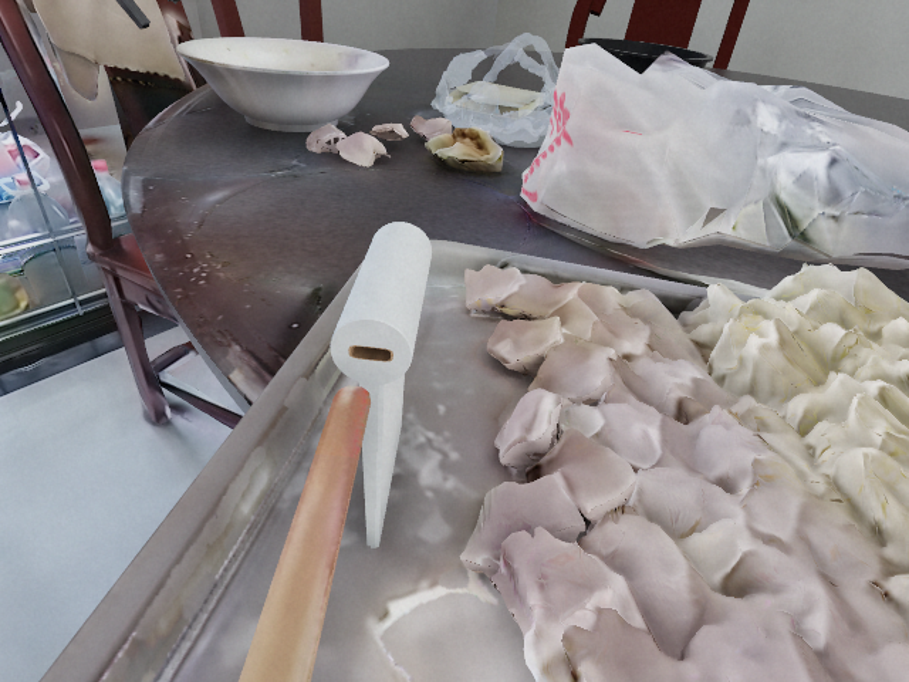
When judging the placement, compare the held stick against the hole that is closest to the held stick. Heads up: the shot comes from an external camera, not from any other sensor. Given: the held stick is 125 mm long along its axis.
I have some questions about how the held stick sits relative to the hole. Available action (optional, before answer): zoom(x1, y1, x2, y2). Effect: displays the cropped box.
zoom(230, 260, 460, 490)
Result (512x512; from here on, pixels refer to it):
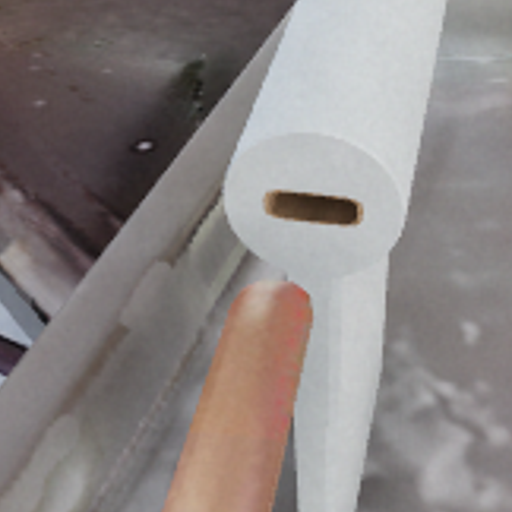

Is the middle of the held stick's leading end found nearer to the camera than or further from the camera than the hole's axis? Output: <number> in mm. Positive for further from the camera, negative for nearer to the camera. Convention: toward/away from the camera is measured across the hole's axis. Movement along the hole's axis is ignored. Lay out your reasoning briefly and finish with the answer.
Leading end at (278, 289), hole at (313, 208)
Gap along the axis ≈ 8.1 mm
Pushed straight in, it lands at (296, 233)
Its miss has a component of 28.6 px further from the camera
Scale that way ≈ 8.49 px/mm
Offset = 28.6 / 8.49 = 3.4 mm
Answer: 3.4
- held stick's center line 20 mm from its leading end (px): (228, 471)
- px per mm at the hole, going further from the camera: 8.6
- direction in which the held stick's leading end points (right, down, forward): [0.03, -0.59, 0.80]
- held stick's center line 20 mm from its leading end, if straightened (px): (223, 467)
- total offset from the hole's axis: 3.5 mm
